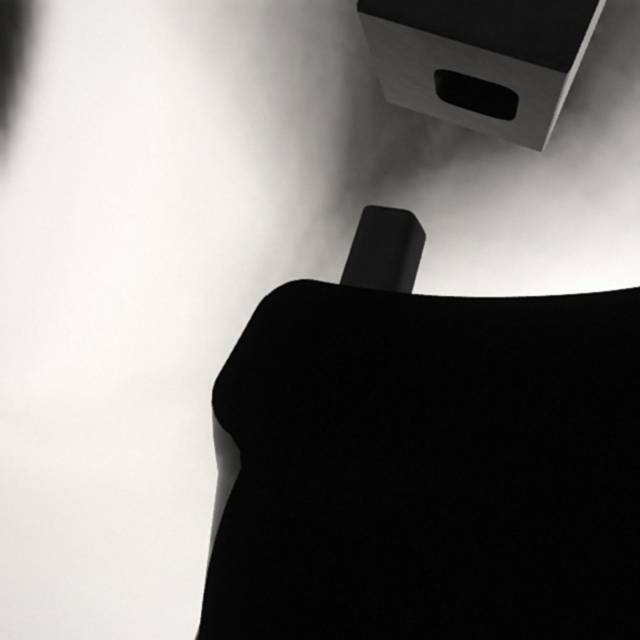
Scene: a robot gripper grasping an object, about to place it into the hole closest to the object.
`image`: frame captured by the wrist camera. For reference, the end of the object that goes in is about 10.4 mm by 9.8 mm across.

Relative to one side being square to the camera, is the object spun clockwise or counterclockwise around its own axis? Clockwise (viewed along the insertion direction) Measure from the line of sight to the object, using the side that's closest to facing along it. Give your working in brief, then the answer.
Across its leading end, its midline runs from [372, 213] to [424, 221]
Square to the camera, that would run from [370, 209] to [425, 225]
So it's rolled about 22° counterclockwise
Answer: counterclockwise
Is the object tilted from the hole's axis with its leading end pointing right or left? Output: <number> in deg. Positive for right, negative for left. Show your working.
Leading end at [397, 217]
10 mm back along its center line: [378, 283]
If it were straight, that would be at [371, 281]
The difference has a component of 7.2 px right
At about 6.98 px/mm, that's 7.2 / 6.98 = 1.0 mm
Its tail end leans asin(1.0 / 10) = 6° that way, so its leading end points left
Answer: -6
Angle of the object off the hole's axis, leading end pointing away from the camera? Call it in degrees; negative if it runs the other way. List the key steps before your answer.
If it were straight, the object would be seen about 81° from end-on
It's seen about 74° from end-on
Its tail end leans 81 - 74 = 7° closer to the camera, so its leading end points farther from the camera
Answer: 7
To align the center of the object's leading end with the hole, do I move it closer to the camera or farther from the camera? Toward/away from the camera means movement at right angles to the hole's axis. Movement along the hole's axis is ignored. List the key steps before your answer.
Leading end at [397, 217], hole at [475, 95]
Gap along the axis ≈ 16.8 mm
Pushed straight in, it lands at [442, 108]
Its miss has a component of 23.4 px farther from the camera
Scale that way ≈ 2.54 px/mm
Offset = 23.4 / 2.54 = 9.2 mm
Answer: closer
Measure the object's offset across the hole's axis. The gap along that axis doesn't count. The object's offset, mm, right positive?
-3.5 mm
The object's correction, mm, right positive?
3.5 mm
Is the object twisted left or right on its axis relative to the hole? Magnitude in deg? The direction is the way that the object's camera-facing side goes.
13 degrees left
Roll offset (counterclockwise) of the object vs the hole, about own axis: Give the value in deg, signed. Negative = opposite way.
13
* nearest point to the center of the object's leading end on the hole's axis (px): [425, 216]
